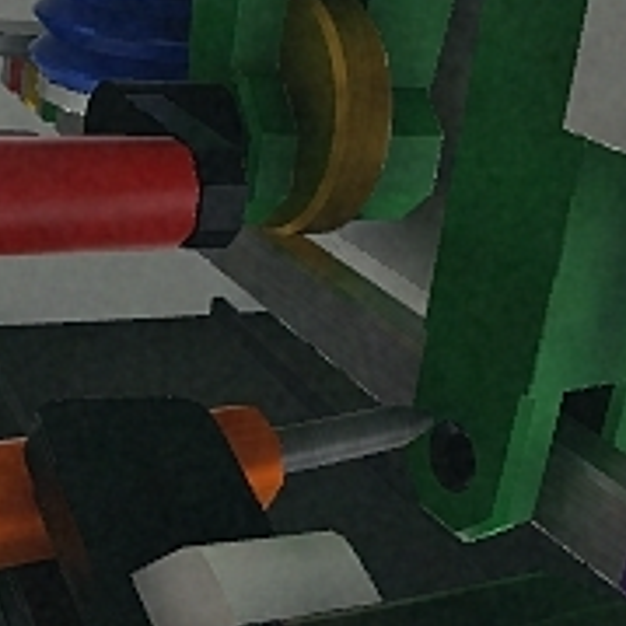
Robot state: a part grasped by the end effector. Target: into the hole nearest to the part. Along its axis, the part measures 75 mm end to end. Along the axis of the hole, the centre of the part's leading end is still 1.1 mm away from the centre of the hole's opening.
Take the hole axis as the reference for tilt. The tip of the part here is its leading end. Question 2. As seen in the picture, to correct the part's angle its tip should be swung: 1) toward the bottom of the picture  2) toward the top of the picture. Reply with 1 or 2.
1
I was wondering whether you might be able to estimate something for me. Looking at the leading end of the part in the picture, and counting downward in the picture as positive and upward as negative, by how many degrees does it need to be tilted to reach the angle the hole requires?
+2°
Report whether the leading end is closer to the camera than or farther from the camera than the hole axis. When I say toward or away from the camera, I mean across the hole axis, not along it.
Farther
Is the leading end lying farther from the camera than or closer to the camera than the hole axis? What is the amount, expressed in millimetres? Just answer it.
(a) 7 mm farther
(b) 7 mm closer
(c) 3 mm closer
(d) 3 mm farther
d
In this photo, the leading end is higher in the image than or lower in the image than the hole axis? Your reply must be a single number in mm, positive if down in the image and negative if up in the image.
-6
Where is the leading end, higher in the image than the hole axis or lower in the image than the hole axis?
Higher
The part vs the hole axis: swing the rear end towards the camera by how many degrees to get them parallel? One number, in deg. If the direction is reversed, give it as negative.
-9
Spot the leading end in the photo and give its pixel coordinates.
(426, 419)
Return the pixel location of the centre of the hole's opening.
(451, 456)
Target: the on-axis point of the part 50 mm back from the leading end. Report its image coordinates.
(137, 478)
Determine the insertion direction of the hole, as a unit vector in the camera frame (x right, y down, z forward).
[0.82, 0.00, 0.57]
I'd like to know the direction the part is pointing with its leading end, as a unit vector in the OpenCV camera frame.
[0.71, 0.01, 0.70]
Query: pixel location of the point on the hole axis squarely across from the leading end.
(445, 458)
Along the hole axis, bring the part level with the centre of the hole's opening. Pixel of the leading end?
(432, 417)
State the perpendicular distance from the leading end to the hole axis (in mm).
7 mm
